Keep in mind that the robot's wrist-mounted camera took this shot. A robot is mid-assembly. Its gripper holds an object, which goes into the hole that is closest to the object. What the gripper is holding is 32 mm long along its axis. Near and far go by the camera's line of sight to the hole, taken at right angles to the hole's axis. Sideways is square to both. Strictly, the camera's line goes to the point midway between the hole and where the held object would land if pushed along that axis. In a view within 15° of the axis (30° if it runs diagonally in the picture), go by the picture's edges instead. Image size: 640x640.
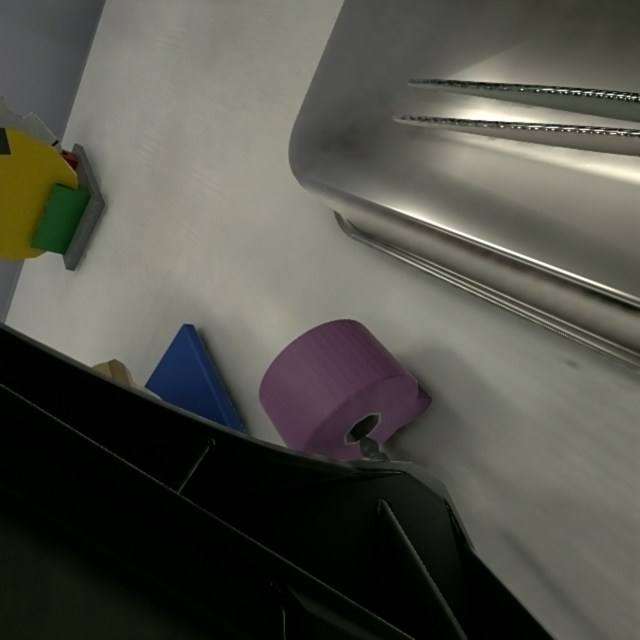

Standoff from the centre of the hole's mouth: 3.8 mm
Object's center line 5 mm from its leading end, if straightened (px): [372, 451]
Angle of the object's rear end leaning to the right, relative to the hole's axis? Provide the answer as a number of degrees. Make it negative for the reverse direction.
-1
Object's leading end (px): [362, 438]
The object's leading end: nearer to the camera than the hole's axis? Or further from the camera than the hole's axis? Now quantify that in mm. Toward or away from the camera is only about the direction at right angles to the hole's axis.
Nearer, 3.8 mm
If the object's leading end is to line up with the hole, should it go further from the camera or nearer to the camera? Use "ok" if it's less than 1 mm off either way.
Further
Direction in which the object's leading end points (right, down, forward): [-0.51, -0.61, 0.61]
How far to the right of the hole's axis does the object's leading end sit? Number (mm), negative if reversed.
-1.9
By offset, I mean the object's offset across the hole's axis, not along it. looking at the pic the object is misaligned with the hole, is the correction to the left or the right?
to the right
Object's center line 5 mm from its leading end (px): [371, 451]
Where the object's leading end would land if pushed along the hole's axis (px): [355, 429]
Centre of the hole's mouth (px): [362, 428]
